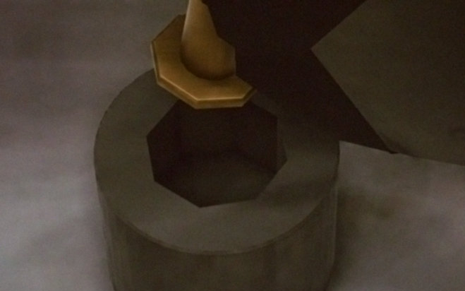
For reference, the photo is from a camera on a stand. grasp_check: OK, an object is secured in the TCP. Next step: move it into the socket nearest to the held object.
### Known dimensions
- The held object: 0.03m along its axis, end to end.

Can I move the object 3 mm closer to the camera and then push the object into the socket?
No. Swing the object's top 10° left, pivoting on its lower end. Then make that move, and slide it straight in.
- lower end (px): (208, 64)
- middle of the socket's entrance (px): (216, 148)
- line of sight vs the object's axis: 39°
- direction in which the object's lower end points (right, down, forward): [-0.13, 0.52, 0.84]
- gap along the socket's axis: 20 mm
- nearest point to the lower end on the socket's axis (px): (213, 77)
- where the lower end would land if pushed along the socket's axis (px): (211, 136)
